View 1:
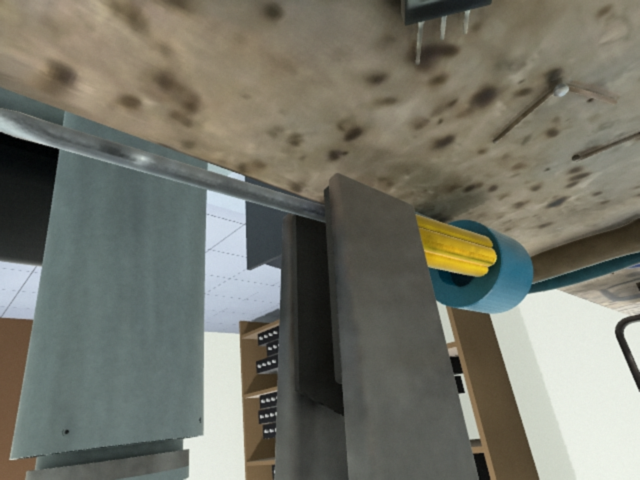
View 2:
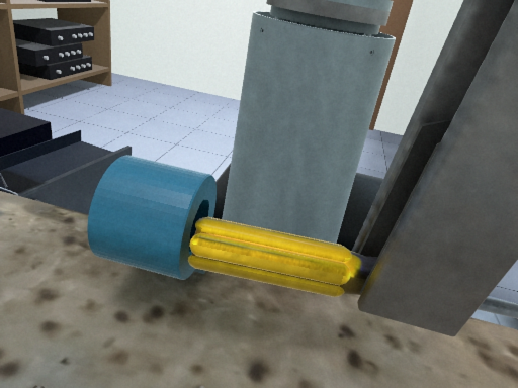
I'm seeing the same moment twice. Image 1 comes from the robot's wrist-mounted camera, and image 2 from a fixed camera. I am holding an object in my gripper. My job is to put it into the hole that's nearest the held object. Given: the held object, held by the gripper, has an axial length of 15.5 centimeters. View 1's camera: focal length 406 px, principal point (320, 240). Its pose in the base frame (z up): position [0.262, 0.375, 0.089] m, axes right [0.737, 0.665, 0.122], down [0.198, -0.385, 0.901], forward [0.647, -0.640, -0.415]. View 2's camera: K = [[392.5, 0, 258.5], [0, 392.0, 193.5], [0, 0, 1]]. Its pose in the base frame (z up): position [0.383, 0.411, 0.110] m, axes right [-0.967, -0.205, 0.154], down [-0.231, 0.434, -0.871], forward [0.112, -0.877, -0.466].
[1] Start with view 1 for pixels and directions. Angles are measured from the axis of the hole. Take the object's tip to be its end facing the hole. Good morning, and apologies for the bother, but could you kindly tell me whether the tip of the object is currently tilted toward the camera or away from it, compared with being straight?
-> Toward

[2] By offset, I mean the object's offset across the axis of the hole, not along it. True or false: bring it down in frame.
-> True

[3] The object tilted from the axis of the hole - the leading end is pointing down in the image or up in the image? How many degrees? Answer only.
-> up, 2.6°

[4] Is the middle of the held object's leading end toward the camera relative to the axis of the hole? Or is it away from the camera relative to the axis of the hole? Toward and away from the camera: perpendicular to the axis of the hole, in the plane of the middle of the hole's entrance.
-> toward

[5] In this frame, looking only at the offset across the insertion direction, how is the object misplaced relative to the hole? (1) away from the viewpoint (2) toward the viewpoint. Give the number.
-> 2
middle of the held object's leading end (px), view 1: (479, 256)
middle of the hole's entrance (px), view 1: (457, 262)
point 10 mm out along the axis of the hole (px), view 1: (444, 258)
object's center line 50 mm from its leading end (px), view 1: (389, 232)
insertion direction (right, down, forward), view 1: [0.74, 0.20, 0.65]
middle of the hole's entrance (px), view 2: (199, 226)
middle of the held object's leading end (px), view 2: (193, 240)
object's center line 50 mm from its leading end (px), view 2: (346, 272)
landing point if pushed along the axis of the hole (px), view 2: (189, 239)
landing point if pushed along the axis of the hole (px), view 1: (481, 257)

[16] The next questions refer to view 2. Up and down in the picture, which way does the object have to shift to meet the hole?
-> Up

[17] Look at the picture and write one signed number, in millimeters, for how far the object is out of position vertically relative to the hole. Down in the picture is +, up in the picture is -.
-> +4.7 mm
